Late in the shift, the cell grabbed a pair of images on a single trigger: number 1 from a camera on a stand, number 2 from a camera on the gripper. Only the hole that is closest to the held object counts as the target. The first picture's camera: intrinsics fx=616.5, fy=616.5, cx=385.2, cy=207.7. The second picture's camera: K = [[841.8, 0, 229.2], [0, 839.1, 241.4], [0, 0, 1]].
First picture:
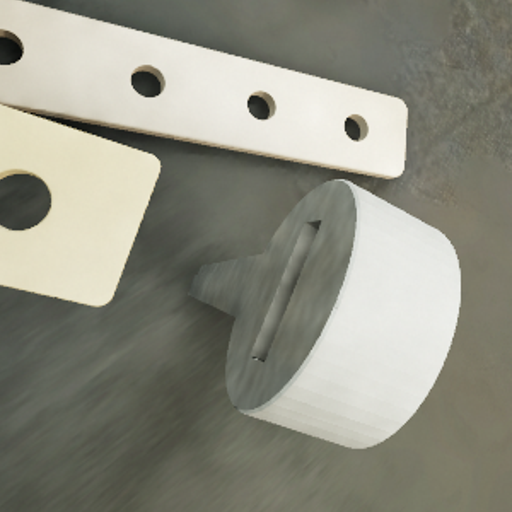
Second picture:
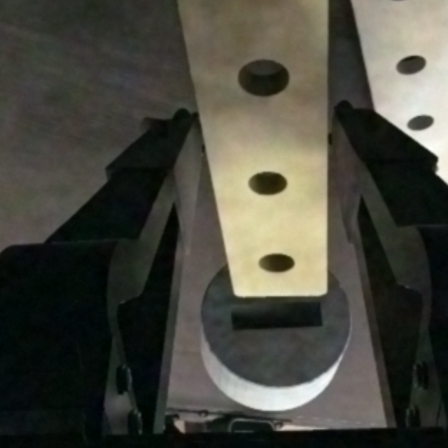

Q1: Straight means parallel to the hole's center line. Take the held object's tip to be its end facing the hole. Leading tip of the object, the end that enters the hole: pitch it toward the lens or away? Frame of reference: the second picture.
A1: Away
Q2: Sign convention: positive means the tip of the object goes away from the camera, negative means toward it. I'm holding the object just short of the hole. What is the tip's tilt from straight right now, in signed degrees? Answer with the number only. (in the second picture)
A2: -4
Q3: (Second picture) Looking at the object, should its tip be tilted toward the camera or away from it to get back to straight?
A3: away
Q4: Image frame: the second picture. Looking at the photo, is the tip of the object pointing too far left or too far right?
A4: It's pointing too far right.
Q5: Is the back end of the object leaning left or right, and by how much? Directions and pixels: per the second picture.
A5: Left, 8°
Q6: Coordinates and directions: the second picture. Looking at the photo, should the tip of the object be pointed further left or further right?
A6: It should be pointed further left.
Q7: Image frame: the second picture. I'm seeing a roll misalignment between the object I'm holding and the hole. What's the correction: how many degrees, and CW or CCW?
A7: 4° CCW
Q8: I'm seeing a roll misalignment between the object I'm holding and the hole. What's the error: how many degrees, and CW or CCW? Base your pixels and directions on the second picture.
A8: 4° CW
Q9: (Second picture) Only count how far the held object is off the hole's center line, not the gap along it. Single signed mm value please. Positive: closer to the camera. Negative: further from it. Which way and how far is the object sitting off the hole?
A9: 4.2
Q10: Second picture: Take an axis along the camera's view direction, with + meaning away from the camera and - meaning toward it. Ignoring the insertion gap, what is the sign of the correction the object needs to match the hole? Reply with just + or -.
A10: +
